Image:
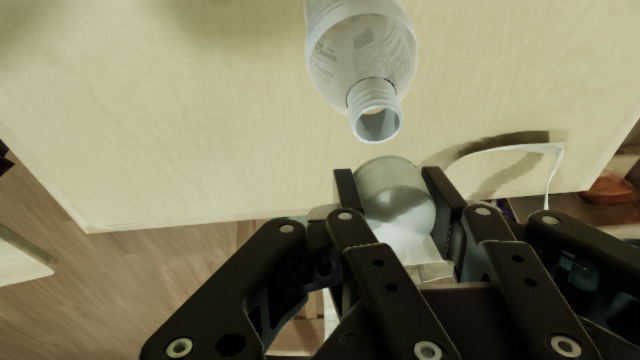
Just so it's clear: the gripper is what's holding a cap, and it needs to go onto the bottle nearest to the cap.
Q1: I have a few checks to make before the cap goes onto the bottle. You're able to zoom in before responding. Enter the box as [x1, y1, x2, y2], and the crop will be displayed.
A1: [270, 50, 500, 280]
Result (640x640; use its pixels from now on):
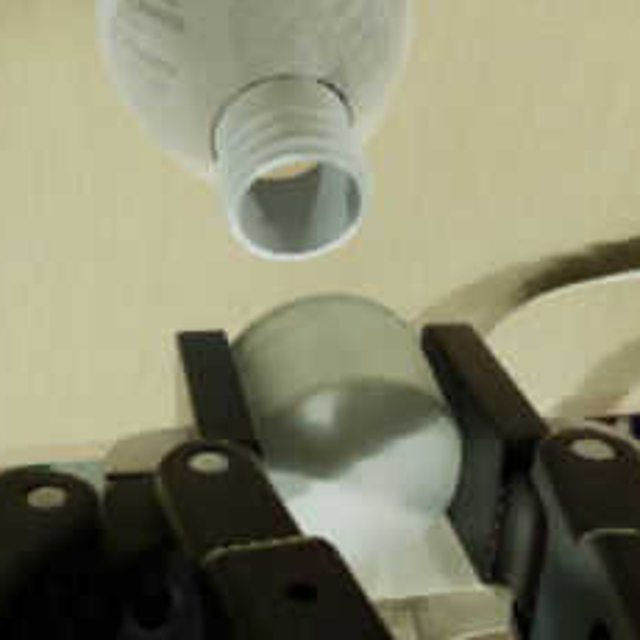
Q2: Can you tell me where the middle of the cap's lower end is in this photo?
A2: (320, 385)
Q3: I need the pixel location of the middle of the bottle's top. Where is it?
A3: (299, 209)
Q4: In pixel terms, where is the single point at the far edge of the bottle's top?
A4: (310, 258)
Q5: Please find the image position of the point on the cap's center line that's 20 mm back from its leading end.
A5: (347, 462)
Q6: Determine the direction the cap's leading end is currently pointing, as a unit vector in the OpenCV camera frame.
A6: [-0.05, -0.52, 0.85]
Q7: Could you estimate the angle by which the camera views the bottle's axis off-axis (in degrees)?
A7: 43°
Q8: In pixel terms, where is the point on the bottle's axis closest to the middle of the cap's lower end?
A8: (339, 381)
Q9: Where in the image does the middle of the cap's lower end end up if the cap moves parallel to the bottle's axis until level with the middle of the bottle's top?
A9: (282, 213)
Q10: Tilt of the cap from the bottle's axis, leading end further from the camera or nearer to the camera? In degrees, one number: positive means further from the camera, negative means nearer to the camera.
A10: 17
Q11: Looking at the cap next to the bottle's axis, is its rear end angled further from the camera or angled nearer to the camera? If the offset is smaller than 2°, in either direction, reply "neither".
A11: Nearer
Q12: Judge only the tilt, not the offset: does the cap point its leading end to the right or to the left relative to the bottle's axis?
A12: Left
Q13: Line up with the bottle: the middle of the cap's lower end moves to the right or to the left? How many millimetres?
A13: Right, 3.0 mm
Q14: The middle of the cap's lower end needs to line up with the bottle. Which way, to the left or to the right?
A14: Right
